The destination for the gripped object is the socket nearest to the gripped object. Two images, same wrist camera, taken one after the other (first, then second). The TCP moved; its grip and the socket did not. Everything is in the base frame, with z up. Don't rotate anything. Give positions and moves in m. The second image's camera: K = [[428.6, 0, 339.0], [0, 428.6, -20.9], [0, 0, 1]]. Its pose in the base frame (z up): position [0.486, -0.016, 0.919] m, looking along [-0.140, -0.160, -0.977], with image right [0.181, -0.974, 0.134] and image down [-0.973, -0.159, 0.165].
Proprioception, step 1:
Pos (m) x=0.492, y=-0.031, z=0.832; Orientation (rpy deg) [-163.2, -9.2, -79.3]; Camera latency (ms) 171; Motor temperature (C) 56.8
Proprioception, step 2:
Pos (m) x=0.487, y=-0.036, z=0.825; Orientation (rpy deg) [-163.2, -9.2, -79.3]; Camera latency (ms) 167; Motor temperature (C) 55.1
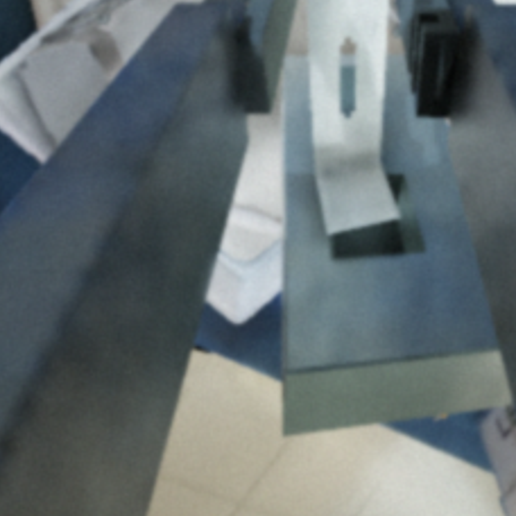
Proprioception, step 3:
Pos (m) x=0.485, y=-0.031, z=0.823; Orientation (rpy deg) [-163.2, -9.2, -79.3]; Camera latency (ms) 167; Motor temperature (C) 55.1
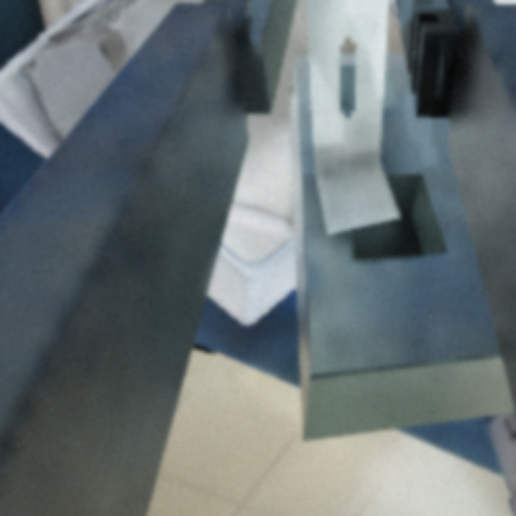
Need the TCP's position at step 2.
x=0.487, y=-0.036, z=0.825
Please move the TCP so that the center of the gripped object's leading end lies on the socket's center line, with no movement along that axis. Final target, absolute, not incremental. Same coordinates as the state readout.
x=0.485, y=-0.040, z=0.827
